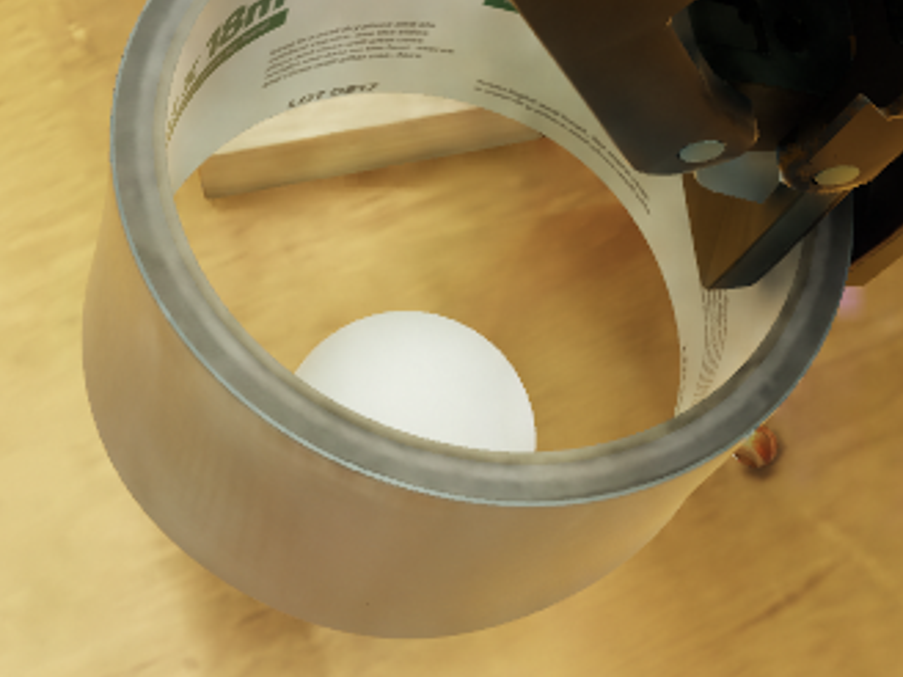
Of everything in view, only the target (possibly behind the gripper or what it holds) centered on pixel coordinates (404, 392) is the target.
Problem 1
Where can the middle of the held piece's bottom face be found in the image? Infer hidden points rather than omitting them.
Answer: (408, 323)
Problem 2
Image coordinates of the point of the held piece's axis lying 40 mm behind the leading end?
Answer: (474, 176)
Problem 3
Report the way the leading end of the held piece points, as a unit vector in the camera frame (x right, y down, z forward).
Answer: [-0.24, 0.49, 0.84]
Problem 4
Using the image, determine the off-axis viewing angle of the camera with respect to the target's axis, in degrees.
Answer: 22 deg
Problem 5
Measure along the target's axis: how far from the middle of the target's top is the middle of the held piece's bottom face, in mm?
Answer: 14.3 mm
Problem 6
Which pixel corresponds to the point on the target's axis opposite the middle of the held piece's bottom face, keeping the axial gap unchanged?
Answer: (404, 353)
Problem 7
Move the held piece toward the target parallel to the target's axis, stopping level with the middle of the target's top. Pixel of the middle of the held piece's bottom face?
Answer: (409, 363)
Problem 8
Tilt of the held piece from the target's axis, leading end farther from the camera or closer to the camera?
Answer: Closer
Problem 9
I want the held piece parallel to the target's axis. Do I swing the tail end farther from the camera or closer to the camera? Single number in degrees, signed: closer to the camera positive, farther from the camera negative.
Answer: 3
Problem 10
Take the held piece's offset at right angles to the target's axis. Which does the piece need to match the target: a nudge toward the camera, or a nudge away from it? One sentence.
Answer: It needs a nudge toward the camera.
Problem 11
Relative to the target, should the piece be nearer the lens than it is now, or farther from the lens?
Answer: Nearer
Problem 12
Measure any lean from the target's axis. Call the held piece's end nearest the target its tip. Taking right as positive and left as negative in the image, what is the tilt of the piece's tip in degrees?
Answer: -12°
